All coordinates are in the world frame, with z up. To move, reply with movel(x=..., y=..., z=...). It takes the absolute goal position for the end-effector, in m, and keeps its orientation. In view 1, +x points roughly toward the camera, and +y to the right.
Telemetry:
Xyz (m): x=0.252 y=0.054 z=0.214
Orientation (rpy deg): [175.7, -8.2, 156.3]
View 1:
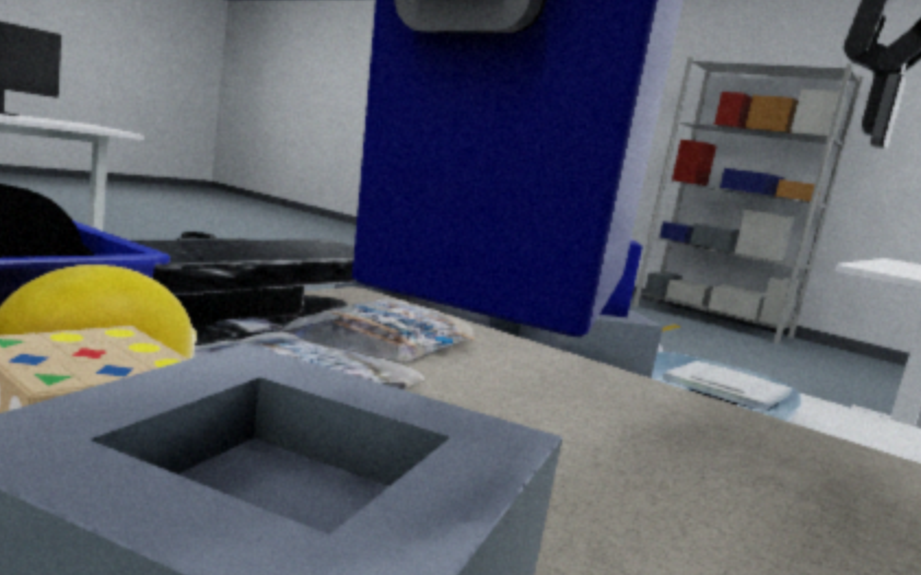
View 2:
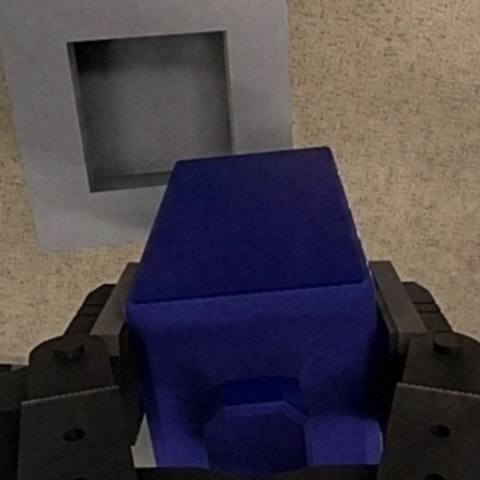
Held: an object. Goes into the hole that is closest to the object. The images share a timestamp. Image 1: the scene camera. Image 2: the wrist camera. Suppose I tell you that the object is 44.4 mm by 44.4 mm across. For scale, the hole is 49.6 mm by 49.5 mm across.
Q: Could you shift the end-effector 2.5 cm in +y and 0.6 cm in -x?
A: movel(x=0.246, y=0.079, z=0.214)
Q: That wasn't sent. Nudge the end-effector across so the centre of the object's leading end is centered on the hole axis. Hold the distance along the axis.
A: movel(x=0.268, y=0.019, z=0.214)
